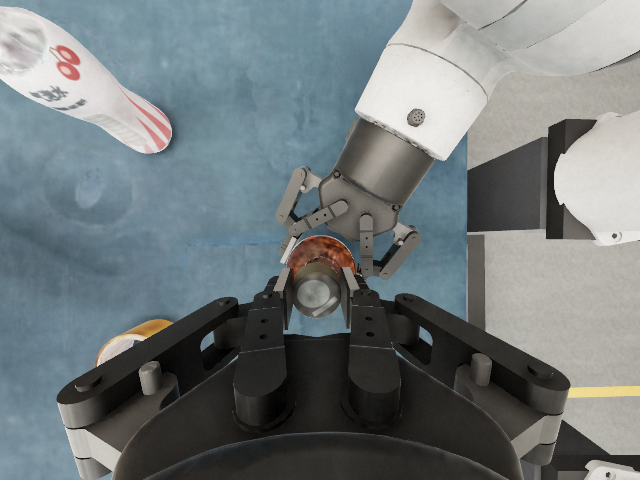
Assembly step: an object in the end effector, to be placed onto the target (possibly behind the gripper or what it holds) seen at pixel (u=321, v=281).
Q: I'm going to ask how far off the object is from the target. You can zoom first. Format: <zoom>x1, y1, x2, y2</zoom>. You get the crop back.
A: <zoom>260, 230, 360, 330</zoom>
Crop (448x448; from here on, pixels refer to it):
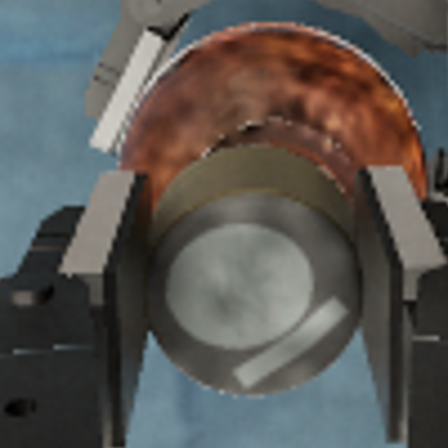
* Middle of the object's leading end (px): [252, 245]
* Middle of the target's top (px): [276, 228]
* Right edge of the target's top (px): [354, 228]
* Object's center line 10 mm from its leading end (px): [253, 273]
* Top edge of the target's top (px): [276, 150]
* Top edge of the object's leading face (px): [253, 144]
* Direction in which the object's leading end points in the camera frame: [-0.03, -0.20, 0.98]
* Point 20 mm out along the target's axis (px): [280, 253]

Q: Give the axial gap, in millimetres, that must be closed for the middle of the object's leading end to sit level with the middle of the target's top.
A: Unclear when looking along the axis: probably 5 to 24 mm. A side view would help.
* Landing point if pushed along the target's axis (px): [252, 226]

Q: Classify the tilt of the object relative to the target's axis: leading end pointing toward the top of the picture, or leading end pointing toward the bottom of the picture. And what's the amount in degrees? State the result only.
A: 11° up

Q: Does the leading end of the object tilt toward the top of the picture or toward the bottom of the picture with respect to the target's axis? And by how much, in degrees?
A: 11° up

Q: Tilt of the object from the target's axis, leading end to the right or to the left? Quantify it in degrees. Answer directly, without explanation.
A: 1° left

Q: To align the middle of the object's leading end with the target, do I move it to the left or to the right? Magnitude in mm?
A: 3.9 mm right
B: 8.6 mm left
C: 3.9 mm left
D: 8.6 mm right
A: A
